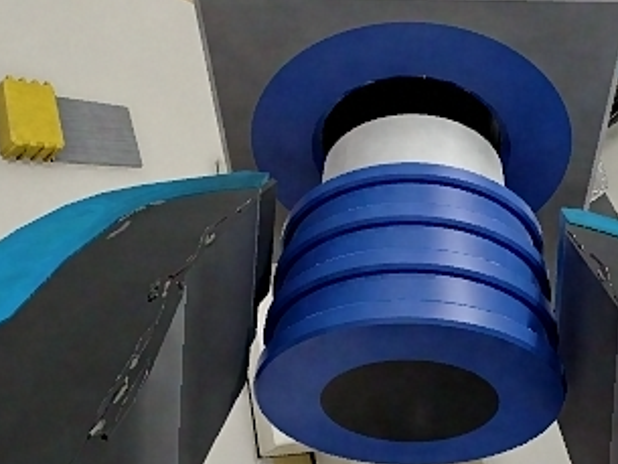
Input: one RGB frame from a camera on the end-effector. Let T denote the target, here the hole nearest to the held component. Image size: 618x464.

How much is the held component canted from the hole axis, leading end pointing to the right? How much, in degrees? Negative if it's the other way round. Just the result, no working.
0
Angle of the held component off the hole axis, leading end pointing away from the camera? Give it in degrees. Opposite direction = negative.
-3
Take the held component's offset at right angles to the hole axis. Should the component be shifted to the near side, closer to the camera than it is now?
Yes
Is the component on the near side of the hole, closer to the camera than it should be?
No
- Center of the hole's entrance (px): (410, 152)
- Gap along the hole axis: 2.7 mm
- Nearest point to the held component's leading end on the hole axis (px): (410, 163)
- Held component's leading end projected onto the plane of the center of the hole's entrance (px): (413, 162)
